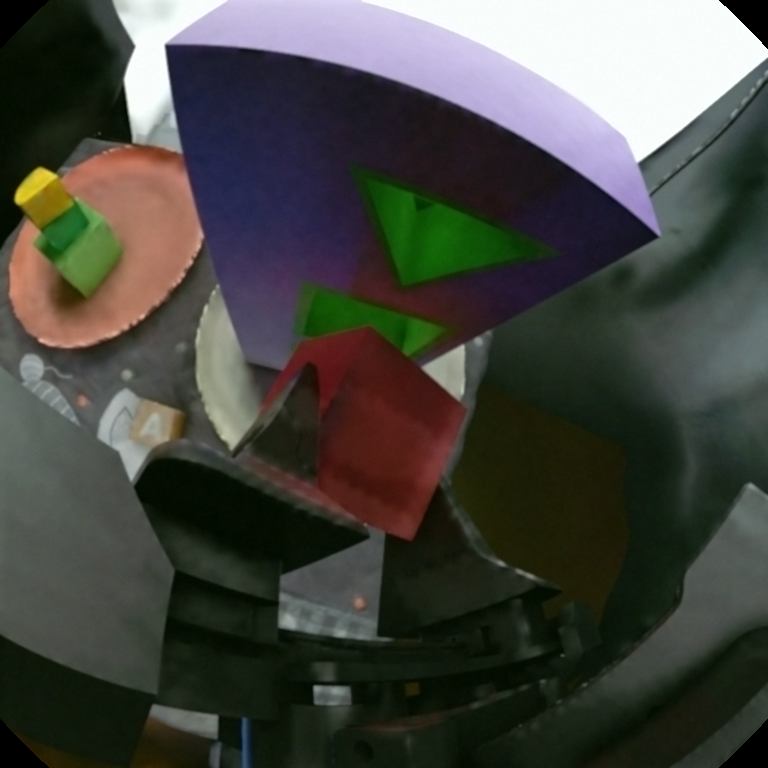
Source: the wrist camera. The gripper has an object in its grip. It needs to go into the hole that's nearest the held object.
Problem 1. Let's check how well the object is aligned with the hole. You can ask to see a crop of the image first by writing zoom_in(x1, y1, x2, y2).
zoom_in(160, 190, 560, 590)
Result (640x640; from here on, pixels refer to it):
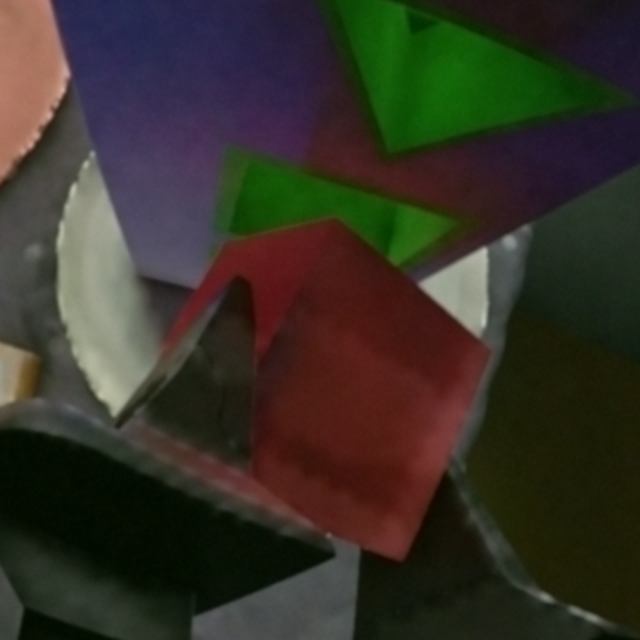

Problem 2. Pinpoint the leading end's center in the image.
(350, 292)

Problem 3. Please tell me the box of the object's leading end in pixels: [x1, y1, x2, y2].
[223, 213, 494, 350]

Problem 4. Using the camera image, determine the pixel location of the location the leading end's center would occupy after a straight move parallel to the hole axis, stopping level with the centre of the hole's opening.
(365, 215)

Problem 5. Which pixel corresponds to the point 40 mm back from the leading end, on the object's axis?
(271, 449)

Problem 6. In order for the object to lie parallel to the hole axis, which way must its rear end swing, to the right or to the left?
Right

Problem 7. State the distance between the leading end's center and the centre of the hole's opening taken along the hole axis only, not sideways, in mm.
20 mm

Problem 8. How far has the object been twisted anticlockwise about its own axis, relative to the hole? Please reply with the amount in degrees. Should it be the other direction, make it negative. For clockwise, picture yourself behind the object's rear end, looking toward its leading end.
-22

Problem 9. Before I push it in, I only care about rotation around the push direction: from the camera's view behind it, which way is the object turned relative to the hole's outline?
Clockwise

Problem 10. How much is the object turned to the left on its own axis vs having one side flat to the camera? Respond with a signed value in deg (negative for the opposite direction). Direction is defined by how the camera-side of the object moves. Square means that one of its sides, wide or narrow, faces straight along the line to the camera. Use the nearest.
-31

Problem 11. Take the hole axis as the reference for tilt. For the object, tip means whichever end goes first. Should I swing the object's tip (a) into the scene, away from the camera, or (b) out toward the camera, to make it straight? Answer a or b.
b

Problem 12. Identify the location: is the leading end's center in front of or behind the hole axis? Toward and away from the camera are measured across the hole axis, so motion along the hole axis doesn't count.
In front

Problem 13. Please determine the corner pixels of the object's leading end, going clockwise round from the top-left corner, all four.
(223, 241), (337, 213), (494, 350), (358, 339)
